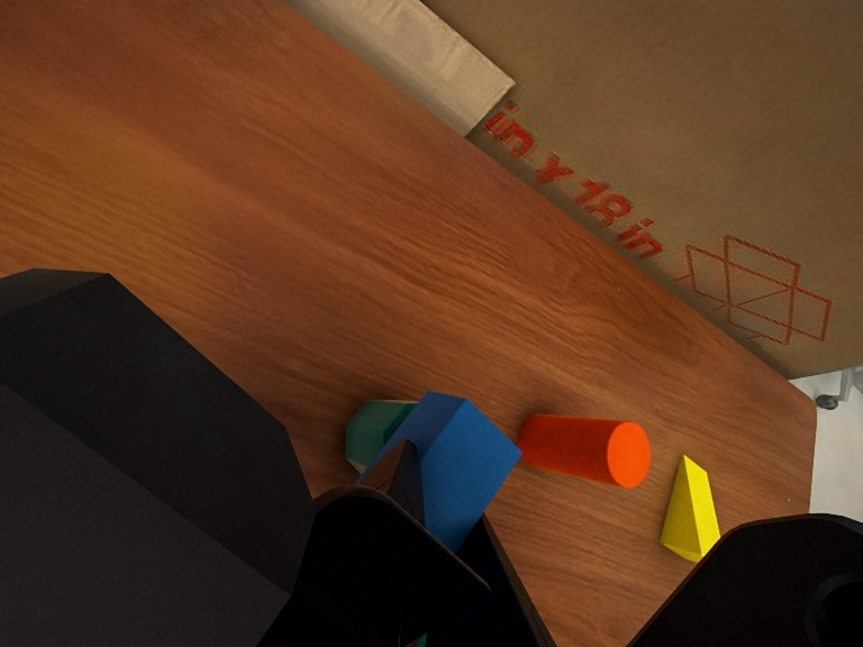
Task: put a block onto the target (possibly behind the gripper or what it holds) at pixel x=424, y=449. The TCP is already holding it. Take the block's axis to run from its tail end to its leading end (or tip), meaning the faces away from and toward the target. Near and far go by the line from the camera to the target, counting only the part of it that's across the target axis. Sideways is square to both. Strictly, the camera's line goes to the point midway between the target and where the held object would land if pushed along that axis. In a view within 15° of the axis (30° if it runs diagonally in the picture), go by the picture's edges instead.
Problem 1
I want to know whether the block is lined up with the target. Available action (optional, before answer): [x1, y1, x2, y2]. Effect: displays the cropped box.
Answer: [300, 330, 610, 640]
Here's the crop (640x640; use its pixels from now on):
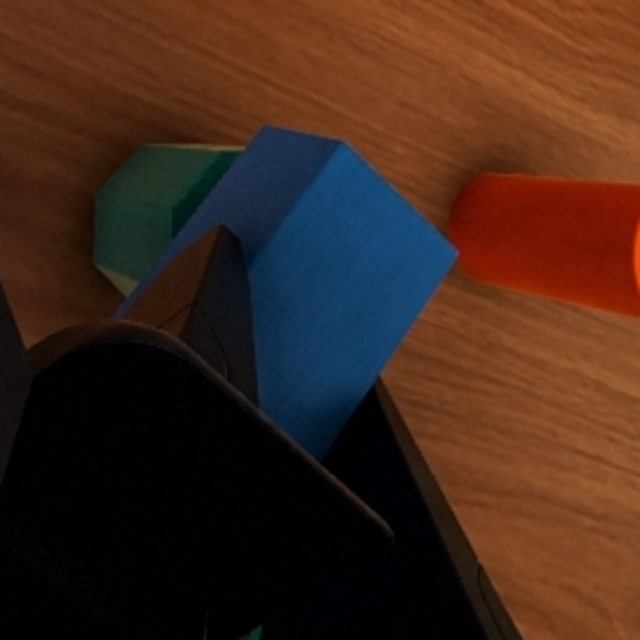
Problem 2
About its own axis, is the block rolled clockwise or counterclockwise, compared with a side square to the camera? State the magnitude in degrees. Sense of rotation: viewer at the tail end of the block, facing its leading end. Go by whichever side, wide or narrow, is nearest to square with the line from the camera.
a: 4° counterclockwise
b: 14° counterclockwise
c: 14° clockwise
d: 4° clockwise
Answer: d
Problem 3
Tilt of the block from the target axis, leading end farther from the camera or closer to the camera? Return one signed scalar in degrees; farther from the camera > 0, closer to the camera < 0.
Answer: 3
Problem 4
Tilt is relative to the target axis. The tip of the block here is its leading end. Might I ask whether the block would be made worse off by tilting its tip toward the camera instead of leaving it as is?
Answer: No
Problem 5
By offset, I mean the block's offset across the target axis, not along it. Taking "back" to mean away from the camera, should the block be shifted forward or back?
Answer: back
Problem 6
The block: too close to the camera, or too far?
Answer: Too close
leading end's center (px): [213, 310]
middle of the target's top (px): [256, 246]
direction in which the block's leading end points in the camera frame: [-0.42, 0.05, 0.91]
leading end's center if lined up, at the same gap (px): [281, 252]
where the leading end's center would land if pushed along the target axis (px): [191, 301]
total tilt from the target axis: 6°
